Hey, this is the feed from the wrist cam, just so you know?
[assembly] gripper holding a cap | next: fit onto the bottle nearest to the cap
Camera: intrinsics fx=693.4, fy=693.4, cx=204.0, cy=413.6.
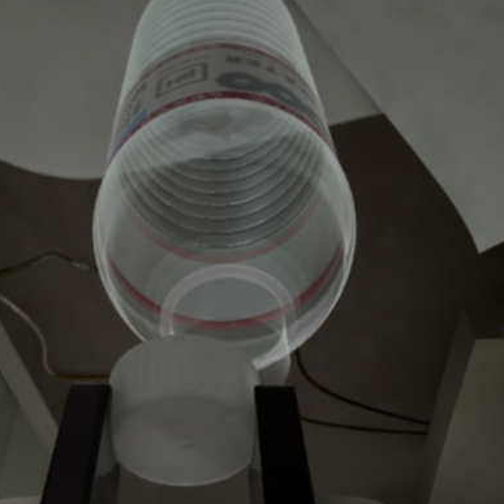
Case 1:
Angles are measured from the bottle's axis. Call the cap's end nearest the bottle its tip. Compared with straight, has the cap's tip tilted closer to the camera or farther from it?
Closer to the camera.
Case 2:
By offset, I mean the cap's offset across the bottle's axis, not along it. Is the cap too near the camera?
Yes
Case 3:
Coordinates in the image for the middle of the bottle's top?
x=228, y=326
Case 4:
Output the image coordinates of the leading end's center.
x=185, y=388
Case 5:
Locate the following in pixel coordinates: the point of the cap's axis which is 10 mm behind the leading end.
x=184, y=431
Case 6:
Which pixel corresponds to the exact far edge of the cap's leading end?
x=187, y=435
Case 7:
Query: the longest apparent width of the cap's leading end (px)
151
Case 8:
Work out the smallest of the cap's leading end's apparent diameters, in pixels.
101
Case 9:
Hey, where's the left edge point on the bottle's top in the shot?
x=159, y=327
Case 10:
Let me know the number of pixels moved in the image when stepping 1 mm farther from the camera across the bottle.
3.9
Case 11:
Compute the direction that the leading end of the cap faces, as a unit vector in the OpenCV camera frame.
[-0.01, -0.77, 0.64]
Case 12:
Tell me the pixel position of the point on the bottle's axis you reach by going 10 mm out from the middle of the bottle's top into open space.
x=229, y=356
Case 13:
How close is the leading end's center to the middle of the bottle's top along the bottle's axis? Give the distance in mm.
23.7 mm
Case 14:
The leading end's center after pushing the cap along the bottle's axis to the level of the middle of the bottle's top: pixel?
x=187, y=313
